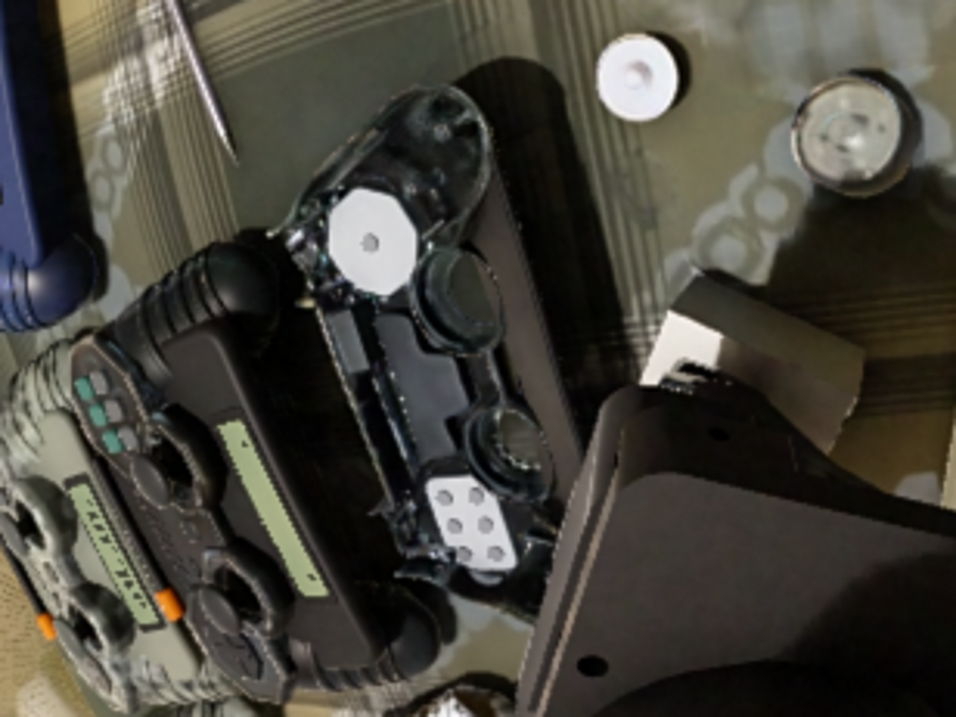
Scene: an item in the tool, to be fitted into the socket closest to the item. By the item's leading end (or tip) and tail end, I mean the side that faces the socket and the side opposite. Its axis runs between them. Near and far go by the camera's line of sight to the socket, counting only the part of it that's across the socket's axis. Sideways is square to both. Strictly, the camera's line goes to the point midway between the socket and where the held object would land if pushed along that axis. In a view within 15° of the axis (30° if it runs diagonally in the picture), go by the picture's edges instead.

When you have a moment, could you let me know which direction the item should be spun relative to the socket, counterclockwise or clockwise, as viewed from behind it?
Clockwise

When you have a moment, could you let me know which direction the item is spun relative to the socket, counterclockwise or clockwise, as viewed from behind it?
Counterclockwise

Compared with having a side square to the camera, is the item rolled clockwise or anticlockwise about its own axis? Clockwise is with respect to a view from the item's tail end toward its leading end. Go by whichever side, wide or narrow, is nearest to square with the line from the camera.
anticlockwise

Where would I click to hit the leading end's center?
(698, 397)

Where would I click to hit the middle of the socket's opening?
(713, 402)

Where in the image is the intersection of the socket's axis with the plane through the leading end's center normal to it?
(713, 403)

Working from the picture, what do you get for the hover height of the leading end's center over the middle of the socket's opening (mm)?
0.4

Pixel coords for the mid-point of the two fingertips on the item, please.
(722, 409)

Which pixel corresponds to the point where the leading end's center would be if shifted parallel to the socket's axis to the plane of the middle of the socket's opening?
(698, 396)
